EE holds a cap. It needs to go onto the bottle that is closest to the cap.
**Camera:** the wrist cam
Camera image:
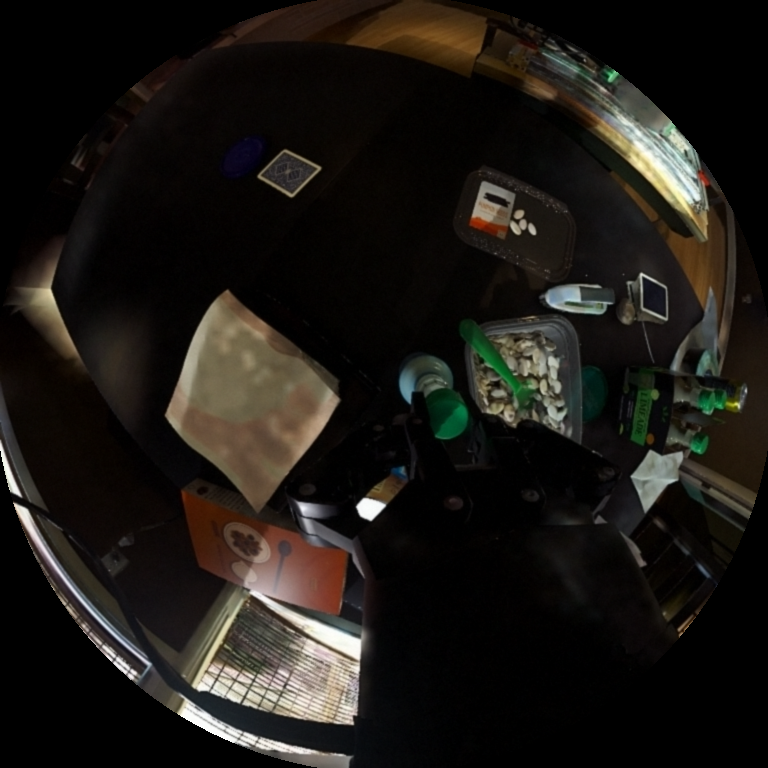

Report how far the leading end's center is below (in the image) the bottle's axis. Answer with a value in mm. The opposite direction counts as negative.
4.1

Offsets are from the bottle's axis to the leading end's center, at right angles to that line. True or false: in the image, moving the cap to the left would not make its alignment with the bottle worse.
True

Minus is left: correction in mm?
-2.5 mm

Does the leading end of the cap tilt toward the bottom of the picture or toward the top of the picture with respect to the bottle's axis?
Up

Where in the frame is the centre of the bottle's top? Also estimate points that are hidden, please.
[437, 398]

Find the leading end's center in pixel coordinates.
[442, 407]

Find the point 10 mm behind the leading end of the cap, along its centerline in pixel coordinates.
[445, 413]

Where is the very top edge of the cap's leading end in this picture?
[443, 387]

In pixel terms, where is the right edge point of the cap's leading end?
[462, 407]

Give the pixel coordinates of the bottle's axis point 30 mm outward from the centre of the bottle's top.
[444, 409]

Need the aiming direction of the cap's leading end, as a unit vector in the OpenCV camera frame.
[0.03, -0.30, 0.95]

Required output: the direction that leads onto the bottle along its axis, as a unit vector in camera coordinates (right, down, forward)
[0.06, -0.15, 0.99]

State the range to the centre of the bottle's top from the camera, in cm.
17.1 cm

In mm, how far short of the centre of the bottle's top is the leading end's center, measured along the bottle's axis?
Hard to tell when looking along the axis: probably 0 to 12 mm. A look from the side would help.

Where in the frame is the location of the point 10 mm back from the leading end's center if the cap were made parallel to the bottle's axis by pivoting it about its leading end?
[445, 411]

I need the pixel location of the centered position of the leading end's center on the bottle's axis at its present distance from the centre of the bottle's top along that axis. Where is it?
[438, 400]

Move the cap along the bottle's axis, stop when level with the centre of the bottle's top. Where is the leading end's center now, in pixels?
[440, 404]

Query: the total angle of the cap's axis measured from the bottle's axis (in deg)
9°
